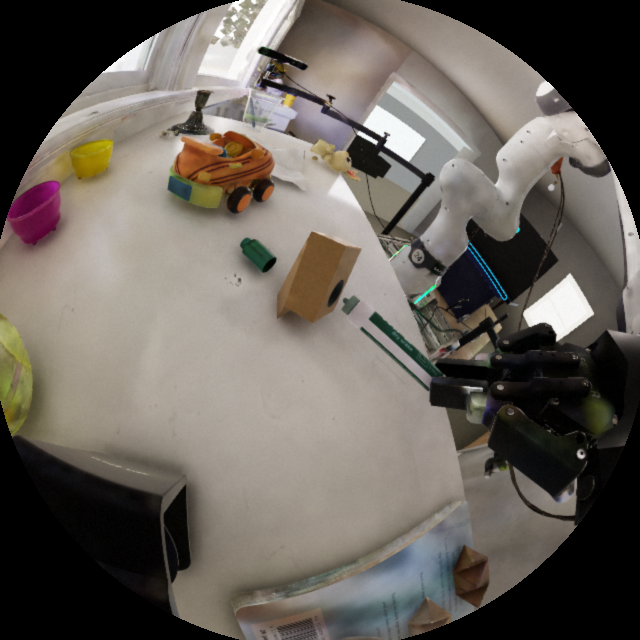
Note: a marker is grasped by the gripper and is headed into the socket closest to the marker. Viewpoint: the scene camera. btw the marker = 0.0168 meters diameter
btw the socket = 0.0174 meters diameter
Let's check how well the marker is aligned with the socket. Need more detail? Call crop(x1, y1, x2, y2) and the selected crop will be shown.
crop(290, 240, 430, 380)
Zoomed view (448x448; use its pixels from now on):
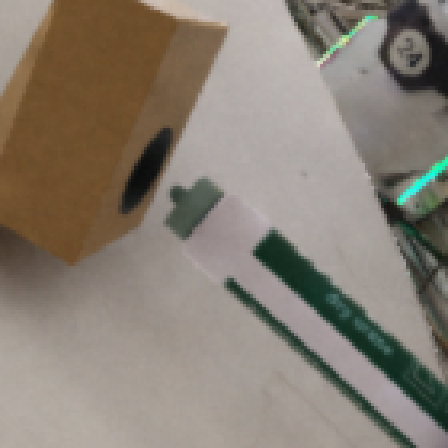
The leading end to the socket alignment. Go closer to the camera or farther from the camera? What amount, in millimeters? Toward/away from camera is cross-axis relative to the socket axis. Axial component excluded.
Can't tell exactly from this view: somewhere between 11.0 mm closer and 0.0 mm. I'd look again from closer, or from another side.
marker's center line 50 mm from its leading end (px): (350,348)
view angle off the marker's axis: 82 degrees
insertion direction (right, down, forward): [-0.83, -0.49, 0.26]
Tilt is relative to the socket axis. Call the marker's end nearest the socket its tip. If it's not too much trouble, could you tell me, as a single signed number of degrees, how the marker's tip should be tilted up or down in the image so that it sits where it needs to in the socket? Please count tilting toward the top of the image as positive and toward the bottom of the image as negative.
-12°
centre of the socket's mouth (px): (146,171)
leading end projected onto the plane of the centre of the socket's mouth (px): (151,177)
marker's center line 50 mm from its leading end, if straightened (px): (382,309)
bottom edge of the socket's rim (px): (126,209)
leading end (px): (170,188)
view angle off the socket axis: 75 degrees
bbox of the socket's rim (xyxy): [123, 133, 168, 209]
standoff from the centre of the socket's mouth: 4.7 mm
